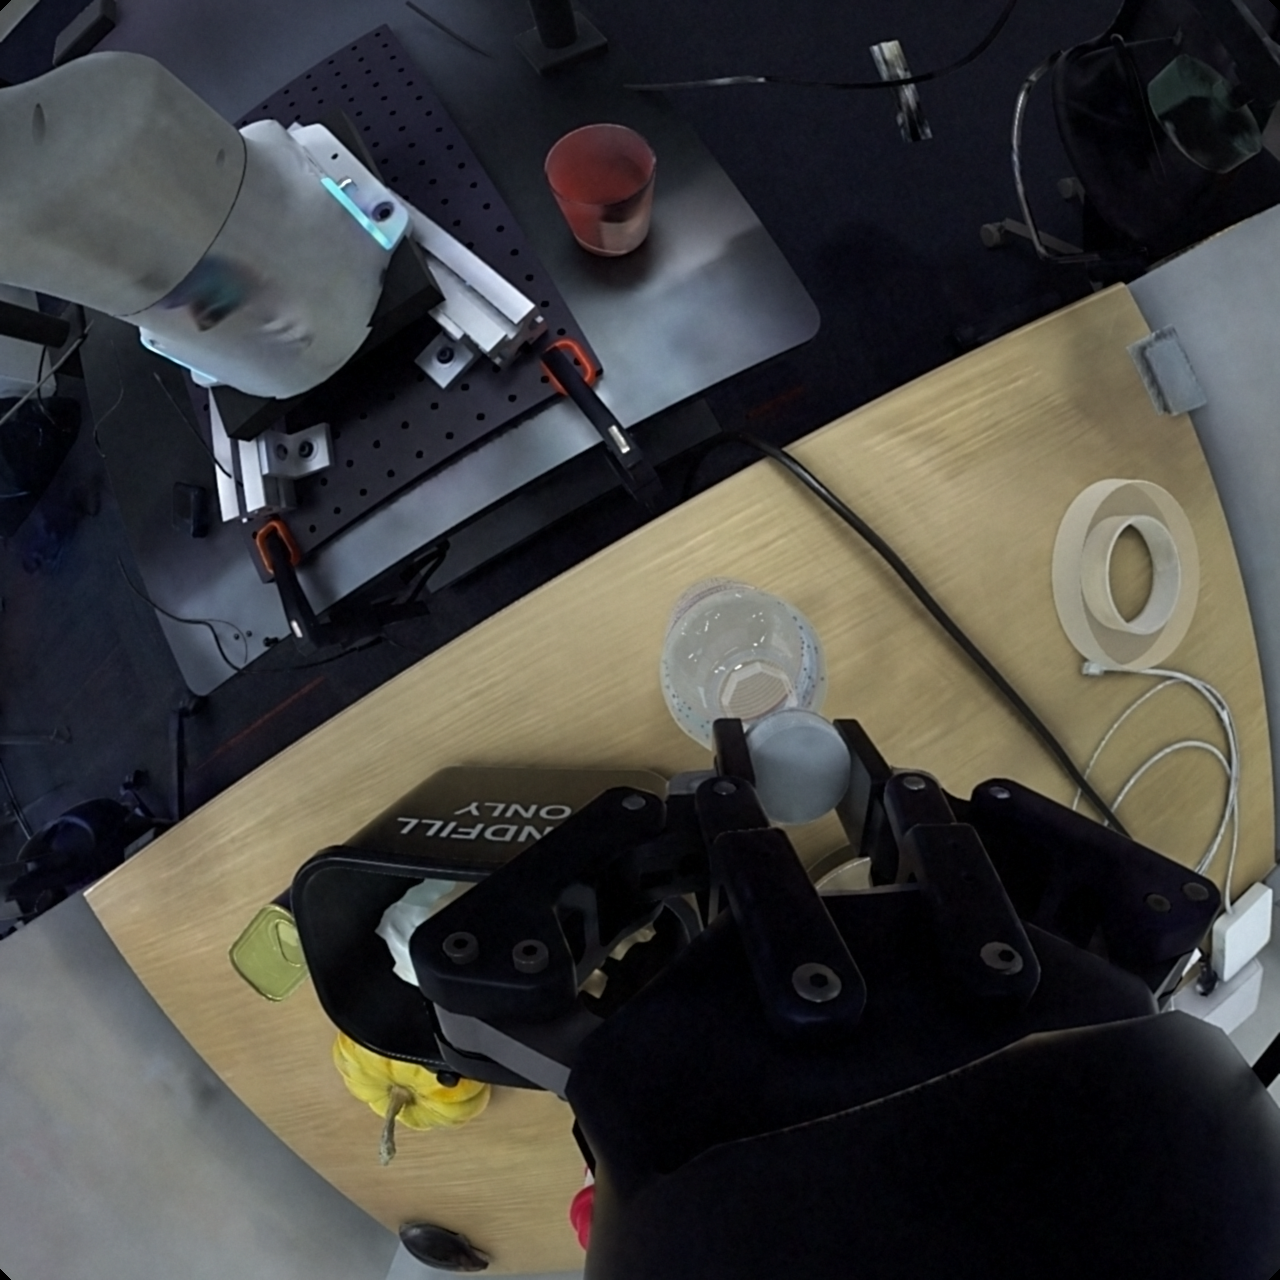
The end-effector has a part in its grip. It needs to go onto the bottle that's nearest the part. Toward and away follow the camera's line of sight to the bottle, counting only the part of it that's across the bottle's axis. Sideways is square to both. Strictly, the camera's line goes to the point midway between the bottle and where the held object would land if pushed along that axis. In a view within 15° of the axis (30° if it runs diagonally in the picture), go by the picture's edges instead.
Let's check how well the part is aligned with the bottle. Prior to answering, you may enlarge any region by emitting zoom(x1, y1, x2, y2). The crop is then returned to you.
zoom(650, 620, 900, 870)
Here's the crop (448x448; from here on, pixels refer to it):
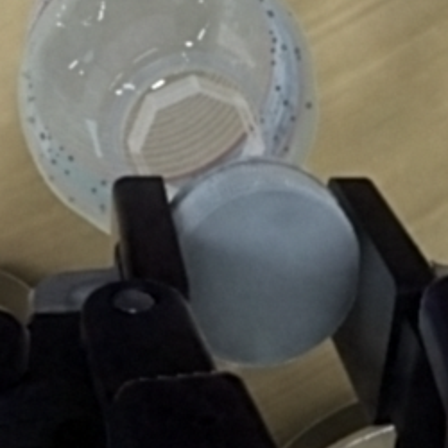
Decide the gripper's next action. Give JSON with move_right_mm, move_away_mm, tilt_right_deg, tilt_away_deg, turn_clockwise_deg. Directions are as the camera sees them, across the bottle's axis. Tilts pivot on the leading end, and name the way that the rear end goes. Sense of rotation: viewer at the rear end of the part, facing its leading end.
{"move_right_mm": 0.3, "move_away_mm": -7.6, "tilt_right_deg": 0, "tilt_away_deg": 0, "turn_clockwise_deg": 0}
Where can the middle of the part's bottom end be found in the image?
[250, 250]
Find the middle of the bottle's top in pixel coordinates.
[198, 150]
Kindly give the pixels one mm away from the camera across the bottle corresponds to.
5.6
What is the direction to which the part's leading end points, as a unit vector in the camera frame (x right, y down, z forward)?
[0.05, -0.13, 0.99]
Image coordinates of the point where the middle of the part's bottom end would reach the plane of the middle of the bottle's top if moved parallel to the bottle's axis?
[217, 187]
